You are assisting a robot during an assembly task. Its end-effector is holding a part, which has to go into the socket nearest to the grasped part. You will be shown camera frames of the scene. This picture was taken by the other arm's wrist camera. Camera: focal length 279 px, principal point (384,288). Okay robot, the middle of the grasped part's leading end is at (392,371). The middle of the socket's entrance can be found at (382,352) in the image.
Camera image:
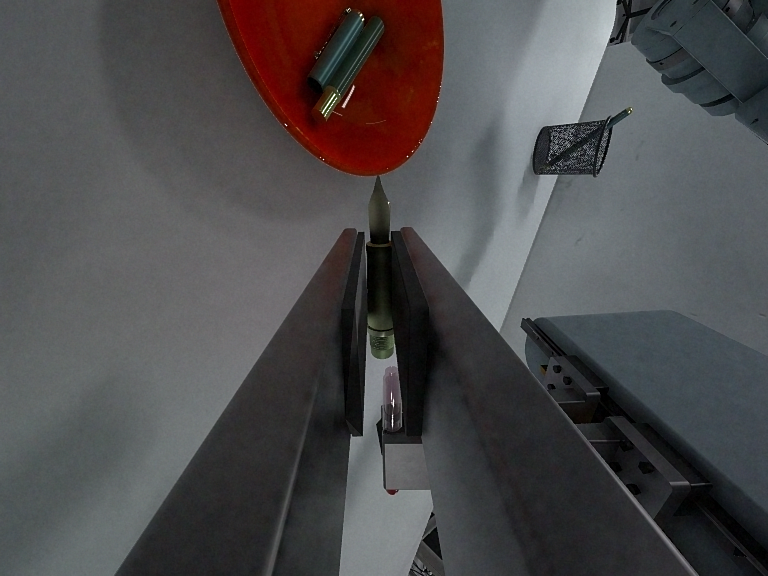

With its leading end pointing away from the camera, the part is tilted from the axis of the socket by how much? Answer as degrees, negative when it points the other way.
0

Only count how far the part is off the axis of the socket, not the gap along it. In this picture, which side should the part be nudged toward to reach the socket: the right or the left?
It should be nudged toward the left.

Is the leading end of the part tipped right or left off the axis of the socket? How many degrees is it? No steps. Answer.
0 deg

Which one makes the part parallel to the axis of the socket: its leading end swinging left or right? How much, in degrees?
0 deg

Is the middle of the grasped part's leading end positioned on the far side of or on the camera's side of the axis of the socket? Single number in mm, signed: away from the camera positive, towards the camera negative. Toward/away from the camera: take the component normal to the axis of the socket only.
-2.4

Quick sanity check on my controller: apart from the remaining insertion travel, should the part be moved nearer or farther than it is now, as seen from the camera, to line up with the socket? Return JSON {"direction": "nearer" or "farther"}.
{"direction": "farther"}

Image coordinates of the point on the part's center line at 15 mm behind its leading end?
(392,401)

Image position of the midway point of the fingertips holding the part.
(383,446)

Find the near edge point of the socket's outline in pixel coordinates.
(382,358)

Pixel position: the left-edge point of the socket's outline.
(372,352)

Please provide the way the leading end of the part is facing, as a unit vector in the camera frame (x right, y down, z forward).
[-0.01, -0.91, -0.41]

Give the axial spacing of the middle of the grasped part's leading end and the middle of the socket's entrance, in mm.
6.7

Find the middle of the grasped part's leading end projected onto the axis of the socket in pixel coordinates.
(382,366)

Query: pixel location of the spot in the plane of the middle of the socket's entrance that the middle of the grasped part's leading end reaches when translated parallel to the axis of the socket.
(392,356)

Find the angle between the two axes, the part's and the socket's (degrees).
0
